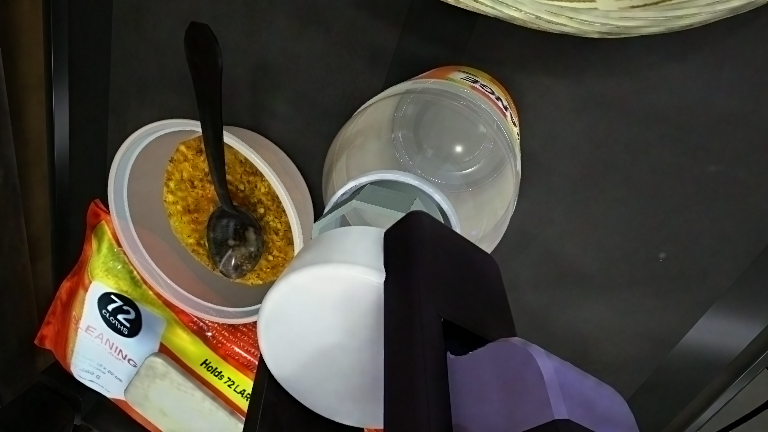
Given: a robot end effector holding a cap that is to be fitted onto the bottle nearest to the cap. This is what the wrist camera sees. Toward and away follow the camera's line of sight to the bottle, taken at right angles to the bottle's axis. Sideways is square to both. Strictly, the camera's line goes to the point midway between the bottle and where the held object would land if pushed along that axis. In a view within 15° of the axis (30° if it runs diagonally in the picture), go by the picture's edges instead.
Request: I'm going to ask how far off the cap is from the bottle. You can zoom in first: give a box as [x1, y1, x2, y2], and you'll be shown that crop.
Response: [250, 100, 580, 430]
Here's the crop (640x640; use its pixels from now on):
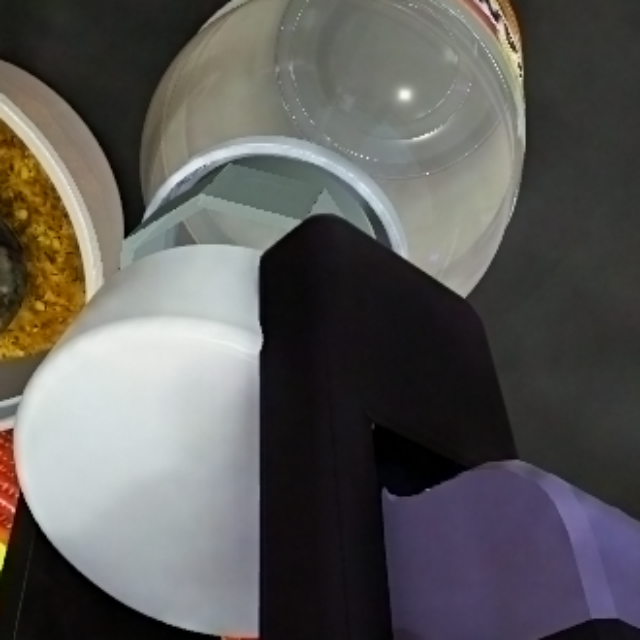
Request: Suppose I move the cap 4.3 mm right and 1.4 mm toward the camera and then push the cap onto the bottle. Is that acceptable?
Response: Not yet. That move goes the wrong way. Tilt the cap's rear end 3° left, pivoting on its leading end. Shift the cap 4.3 mm left and 1.4 mm toward the camera. Then slide it straight on.
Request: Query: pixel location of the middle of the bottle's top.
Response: (230, 320)
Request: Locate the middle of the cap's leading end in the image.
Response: (234, 399)
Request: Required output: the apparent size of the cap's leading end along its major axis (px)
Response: 349 px
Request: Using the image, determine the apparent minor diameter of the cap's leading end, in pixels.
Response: 275 px
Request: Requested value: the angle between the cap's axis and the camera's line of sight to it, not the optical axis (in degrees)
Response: 39°
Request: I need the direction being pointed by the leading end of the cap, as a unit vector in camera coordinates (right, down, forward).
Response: [0.23, -0.41, 0.88]
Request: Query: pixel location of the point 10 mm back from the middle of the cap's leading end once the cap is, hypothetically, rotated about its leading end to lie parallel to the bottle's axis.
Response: (199, 463)
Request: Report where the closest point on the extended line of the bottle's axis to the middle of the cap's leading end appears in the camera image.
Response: (202, 366)
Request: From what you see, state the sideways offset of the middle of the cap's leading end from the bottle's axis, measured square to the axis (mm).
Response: 4.6 mm
